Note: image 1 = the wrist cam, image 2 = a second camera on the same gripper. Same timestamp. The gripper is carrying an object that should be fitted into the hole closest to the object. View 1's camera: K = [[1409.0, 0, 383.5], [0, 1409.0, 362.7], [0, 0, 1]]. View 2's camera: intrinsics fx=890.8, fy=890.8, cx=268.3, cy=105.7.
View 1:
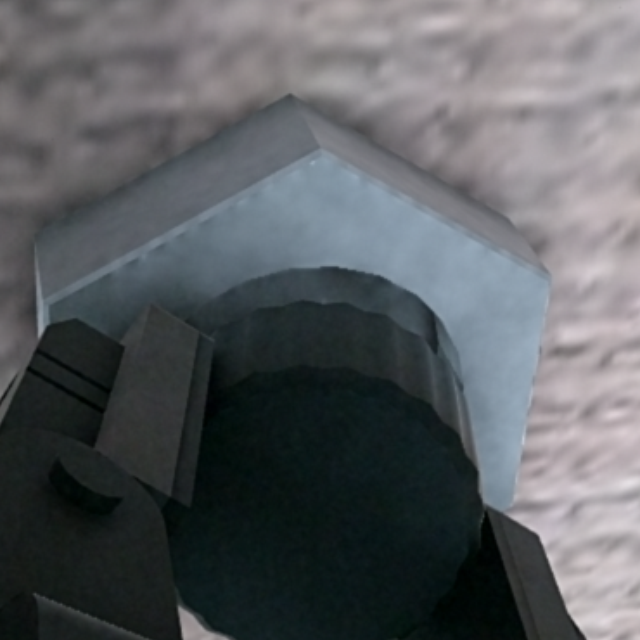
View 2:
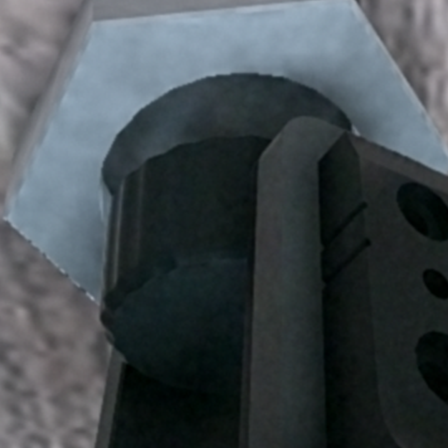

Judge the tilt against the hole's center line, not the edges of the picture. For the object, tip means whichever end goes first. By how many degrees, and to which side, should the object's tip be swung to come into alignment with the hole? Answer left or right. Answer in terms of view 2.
8 degrees, left
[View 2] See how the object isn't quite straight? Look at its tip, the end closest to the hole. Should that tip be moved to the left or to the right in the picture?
Left
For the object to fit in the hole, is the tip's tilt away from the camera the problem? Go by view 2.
No
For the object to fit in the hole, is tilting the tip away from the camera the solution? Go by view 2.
Yes
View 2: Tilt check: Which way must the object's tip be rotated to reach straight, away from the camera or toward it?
The tip must be rotated 13° away from the camera.
